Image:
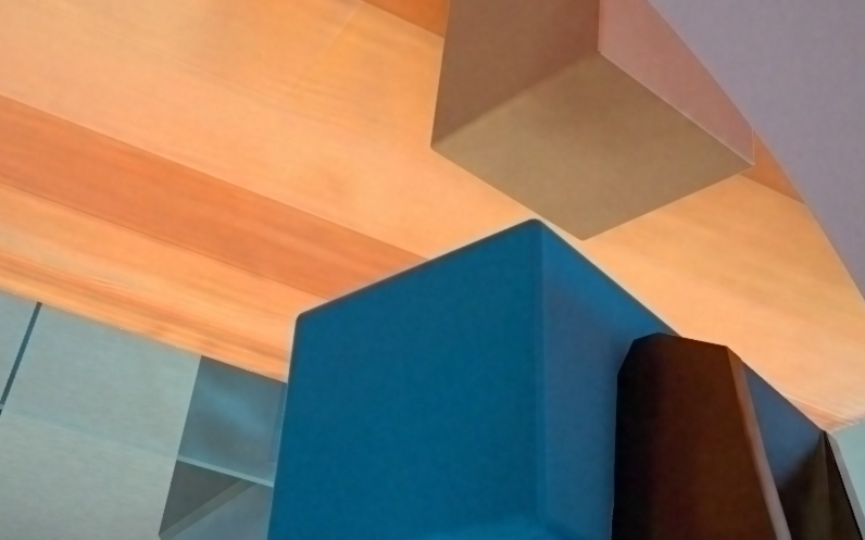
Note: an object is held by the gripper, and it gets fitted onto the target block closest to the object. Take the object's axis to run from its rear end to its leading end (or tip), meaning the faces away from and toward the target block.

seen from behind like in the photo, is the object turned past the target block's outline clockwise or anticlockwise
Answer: clockwise

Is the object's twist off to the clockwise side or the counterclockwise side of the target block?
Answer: clockwise

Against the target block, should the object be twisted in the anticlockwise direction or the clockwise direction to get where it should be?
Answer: anticlockwise

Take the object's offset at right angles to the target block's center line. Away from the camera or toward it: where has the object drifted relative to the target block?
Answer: Toward it

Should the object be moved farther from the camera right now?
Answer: Yes

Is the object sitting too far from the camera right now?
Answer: No

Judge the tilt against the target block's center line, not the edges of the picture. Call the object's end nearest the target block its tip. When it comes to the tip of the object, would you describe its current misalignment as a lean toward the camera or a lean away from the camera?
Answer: Away

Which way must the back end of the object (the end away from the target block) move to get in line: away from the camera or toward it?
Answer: Away from the camera

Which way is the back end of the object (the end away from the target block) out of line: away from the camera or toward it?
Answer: Toward it

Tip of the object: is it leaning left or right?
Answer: Left.
